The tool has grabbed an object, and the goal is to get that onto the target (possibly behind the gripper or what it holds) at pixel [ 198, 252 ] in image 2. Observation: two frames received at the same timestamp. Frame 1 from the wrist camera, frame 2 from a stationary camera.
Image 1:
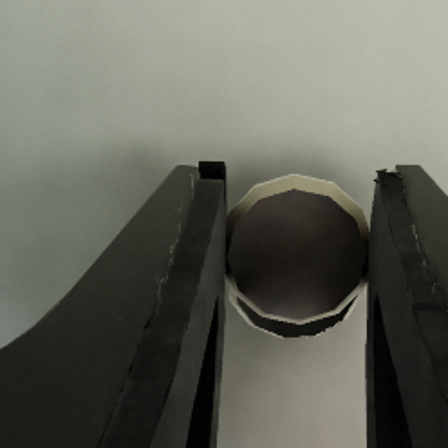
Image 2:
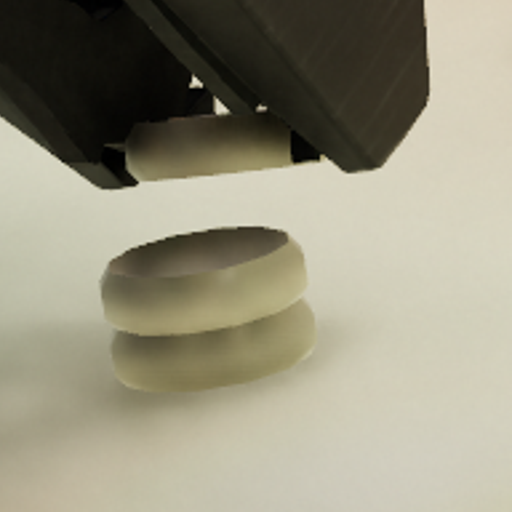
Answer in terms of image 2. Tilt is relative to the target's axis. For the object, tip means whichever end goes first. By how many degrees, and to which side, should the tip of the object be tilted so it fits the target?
3° to the right
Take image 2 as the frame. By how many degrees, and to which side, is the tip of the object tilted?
3° to the left
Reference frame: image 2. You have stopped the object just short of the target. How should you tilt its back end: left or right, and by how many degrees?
Left, 3°
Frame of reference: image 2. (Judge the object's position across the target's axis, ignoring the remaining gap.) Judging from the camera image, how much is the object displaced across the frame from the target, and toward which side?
3.7 mm toward the right
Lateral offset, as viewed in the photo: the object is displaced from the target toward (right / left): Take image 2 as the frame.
Right
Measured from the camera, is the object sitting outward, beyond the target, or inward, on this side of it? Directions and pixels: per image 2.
Outward
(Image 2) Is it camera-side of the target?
No.
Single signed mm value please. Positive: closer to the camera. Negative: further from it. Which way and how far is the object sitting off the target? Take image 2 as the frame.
-6.4
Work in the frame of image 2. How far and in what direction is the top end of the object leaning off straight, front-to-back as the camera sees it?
11° away from the camera
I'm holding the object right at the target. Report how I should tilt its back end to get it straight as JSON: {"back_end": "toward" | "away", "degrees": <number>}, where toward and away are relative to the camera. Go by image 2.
{"back_end": "toward", "degrees": 11}
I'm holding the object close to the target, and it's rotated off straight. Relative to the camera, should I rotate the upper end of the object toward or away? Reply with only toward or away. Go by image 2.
toward
